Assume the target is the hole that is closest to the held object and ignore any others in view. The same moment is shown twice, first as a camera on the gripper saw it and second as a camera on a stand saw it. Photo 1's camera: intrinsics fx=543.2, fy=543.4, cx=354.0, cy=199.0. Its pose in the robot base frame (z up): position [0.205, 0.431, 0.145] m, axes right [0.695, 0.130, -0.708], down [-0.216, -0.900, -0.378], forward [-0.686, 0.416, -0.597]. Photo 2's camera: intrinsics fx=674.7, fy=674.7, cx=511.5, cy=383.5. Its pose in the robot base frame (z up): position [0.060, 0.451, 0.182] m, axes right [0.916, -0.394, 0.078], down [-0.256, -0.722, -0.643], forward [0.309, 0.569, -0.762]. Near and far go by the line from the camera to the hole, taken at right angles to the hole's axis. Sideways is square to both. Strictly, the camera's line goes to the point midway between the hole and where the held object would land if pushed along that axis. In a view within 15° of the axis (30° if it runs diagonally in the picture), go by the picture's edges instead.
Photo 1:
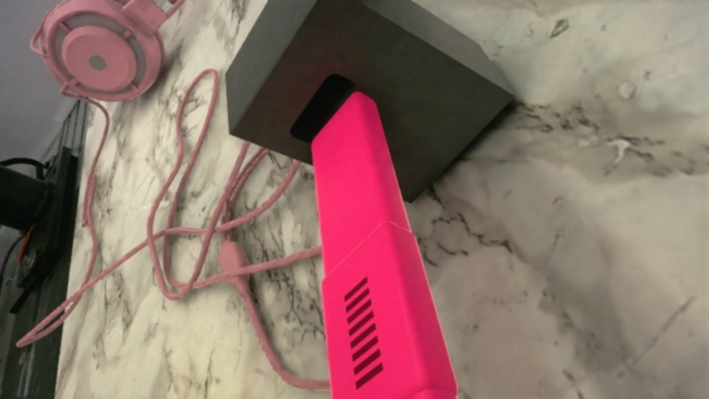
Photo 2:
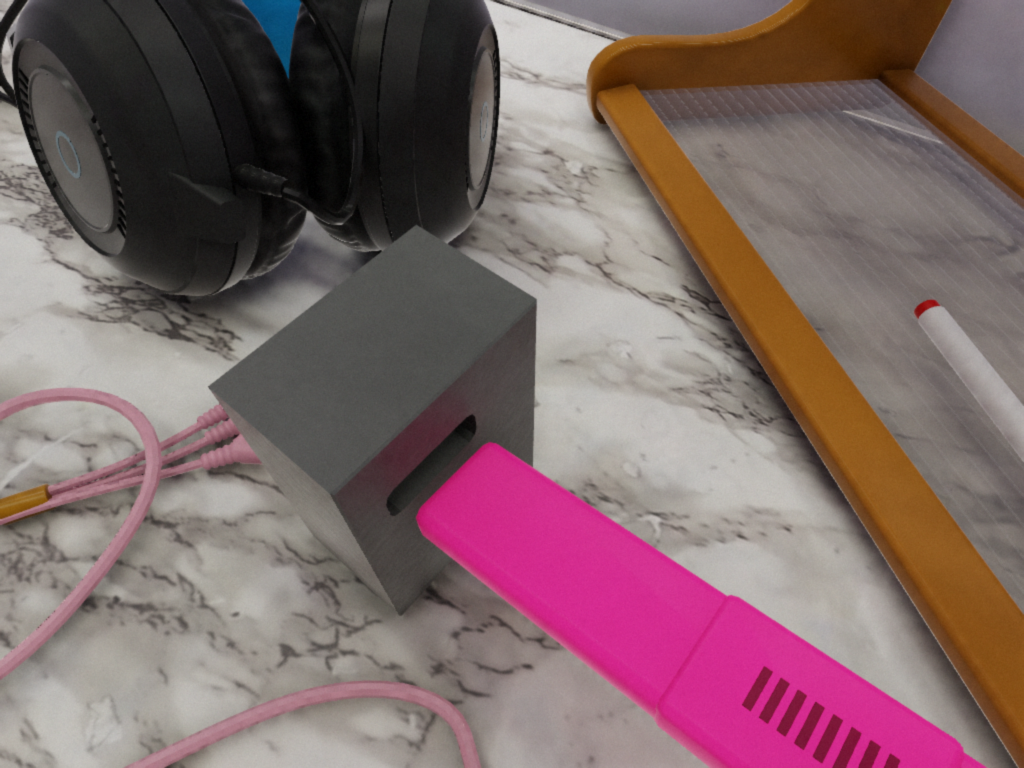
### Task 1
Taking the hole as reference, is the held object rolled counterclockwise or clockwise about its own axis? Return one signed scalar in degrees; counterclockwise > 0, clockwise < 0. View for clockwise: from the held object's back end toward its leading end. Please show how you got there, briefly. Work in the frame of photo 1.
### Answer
Across its leading end, its midline runs from (319, 146) to (365, 93)
Matched to the hole, that would run from (321, 147) to (364, 92)
So it's rolled about 4° clockwise
Final answer: -4
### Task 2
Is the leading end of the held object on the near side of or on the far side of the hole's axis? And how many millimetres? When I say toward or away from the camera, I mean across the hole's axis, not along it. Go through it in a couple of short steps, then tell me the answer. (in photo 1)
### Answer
Photo 1: leading end at (342, 120), hole at (322, 110)
Photo 2: leading end at (452, 482), hole at (433, 464)
Let g be the gap along the axis, d the offset away from photo 1's camera, and s the offset to the right in photo 1
s ≈ 5.1 mm
In photo 1 it looks 4.9 mm out along the axis: 0.6 g + 0.8 d - 0.02 s = 4.9
In photo 2 it looks 5.7 mm out along the axis: 0.92 g + 0.19 d + 0.33 s = 5.7
Solving: g = 3.6 mm, d = 3.5 mm
Final answer: 3.5 mm to the far side
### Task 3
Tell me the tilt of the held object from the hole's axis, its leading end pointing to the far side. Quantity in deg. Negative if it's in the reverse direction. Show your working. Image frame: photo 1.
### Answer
If it were straight, the held object would be seen about 39° from end-on
It's seen about 34° from end-on
Its back end leans 39 - 34 = 5° to the near side, so its leading end points to the far side
Final answer: +5
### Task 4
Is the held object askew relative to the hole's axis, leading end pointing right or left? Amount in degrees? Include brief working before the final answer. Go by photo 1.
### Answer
Leading end at (342, 120)
50 mm back along its center line: (362, 231)
If it were straight, that would be at (377, 238)
The difference has a component of 13.0 px left
At about 3.93 px/mm, that's 13.0 / 3.93 = 3.3 mm
Its back end leans asin(3.3 / 50) = 4° that way, so its leading end points right
Final answer: 4° right
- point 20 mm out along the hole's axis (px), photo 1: (333, 150)
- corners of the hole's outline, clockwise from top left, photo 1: (331, 70), (360, 84), (314, 145), (286, 134)
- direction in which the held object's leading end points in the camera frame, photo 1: [-0.12, -0.66, 0.74]
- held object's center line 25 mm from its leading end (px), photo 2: (542, 547)
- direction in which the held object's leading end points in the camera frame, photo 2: [-0.77, -0.46, 0.45]
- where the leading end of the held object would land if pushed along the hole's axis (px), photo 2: (440, 473)
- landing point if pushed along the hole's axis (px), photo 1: (340, 114)
